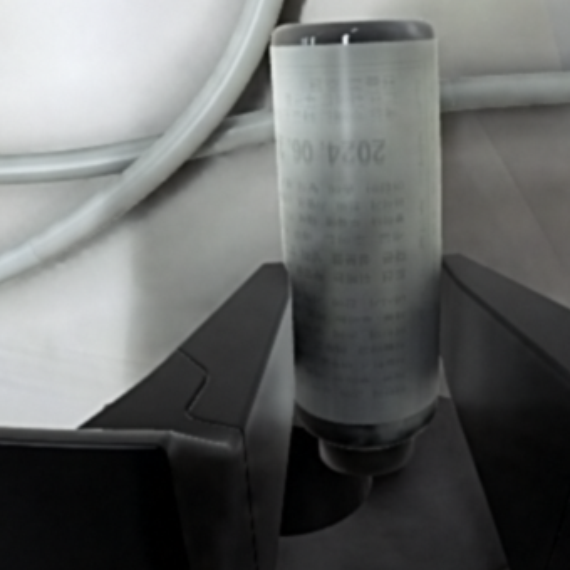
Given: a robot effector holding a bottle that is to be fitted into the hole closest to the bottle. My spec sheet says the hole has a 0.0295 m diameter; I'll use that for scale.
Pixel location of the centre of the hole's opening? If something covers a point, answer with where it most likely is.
(282, 476)
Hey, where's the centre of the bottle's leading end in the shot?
(366, 449)
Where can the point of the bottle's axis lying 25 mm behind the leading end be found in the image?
(364, 316)
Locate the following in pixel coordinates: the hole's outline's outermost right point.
(371, 475)
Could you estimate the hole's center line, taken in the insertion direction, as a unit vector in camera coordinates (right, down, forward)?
[0.03, 0.96, 0.26]
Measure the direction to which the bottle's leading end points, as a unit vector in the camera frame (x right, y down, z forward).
[0.06, 0.98, 0.20]
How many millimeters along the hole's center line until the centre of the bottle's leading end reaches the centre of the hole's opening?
2 mm
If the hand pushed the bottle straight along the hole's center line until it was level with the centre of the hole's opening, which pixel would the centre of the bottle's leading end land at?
(366, 459)
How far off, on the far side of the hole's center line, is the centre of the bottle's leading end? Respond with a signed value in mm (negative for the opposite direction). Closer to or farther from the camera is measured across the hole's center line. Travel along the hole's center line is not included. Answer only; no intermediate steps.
+5
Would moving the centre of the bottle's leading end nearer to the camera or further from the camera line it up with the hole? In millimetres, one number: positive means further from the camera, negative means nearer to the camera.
-5
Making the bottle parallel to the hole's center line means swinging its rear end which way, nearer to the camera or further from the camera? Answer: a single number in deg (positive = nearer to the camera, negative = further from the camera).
+3.5
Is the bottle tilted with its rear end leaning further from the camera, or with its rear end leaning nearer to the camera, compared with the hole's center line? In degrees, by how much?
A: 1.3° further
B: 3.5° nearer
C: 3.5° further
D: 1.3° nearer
C
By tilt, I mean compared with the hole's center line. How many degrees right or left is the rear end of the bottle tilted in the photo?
2.0° left.
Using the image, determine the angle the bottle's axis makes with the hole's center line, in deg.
4.0
